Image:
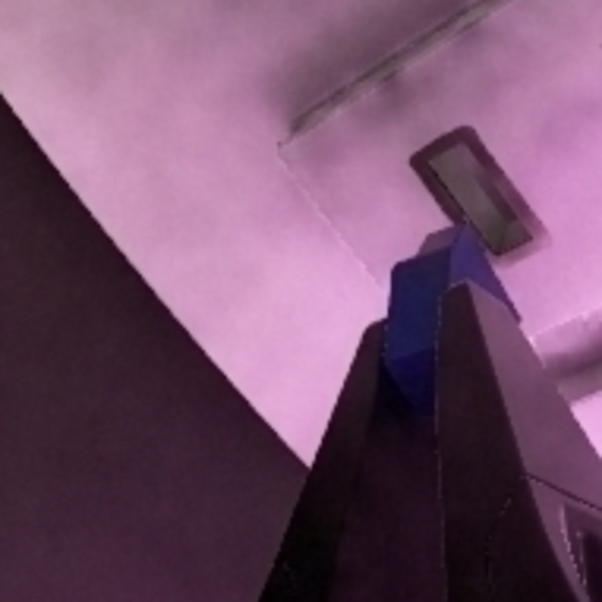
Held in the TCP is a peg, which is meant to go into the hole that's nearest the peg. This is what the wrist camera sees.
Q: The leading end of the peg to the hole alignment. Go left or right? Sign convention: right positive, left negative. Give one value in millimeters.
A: -3.7
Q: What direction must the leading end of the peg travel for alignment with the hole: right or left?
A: Left
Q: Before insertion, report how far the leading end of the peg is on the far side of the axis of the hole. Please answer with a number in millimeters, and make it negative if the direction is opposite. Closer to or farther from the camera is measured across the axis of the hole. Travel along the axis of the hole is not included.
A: 6.3
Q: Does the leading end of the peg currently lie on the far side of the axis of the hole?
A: Yes
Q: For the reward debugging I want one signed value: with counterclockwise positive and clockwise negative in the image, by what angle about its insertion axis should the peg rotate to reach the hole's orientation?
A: 7°
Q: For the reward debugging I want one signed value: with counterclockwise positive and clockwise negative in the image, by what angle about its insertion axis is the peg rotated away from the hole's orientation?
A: -7°
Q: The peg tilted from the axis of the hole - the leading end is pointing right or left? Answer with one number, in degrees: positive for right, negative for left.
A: 1
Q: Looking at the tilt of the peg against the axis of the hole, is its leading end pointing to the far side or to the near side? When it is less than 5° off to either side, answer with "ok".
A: ok
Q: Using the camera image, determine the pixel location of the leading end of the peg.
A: (475, 277)
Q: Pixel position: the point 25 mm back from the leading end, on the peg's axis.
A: (433, 379)
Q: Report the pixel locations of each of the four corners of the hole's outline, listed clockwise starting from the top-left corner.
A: (425, 162), (464, 140), (534, 239), (495, 258)
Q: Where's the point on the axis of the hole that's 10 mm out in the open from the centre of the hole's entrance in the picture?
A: (466, 233)
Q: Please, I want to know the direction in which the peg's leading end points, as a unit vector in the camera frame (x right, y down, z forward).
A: [0.20, -0.40, 0.89]
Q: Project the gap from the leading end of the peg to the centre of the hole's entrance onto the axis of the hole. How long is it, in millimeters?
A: 10.6 mm
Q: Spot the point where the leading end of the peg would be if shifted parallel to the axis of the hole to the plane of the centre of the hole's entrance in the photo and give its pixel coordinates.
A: (489, 242)
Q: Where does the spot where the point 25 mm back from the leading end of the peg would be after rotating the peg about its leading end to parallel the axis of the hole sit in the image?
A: (435, 381)
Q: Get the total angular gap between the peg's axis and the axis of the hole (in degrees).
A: 1°
